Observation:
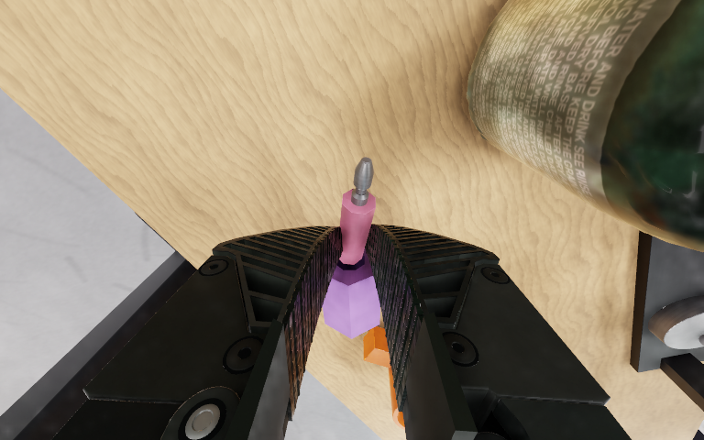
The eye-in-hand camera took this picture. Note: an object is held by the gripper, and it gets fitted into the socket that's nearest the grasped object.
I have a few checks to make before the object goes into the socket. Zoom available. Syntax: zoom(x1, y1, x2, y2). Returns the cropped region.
zoom(310, 160, 440, 290)
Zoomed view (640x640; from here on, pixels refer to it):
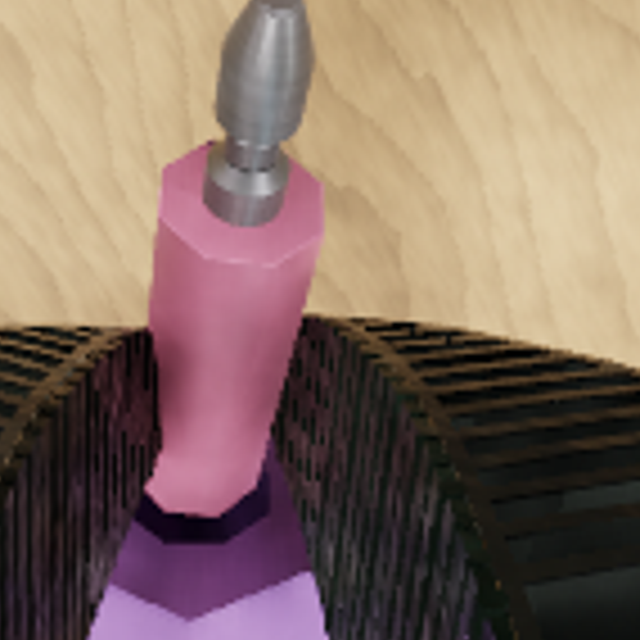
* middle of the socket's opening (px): (198, 493)
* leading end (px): (195, 459)
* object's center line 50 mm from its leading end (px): (265, 72)
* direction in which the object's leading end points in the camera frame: [-0.10, 0.60, 0.79]
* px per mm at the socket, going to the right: 10.1
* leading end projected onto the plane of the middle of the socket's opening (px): (196, 491)
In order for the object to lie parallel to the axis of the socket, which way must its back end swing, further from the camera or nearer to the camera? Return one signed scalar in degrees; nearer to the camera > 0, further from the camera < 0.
-22
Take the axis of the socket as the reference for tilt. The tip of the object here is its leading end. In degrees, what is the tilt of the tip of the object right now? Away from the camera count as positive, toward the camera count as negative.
+22°
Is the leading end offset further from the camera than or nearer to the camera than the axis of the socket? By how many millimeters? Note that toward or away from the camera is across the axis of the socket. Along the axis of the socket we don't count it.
further, 0.3 mm
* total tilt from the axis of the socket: 23°
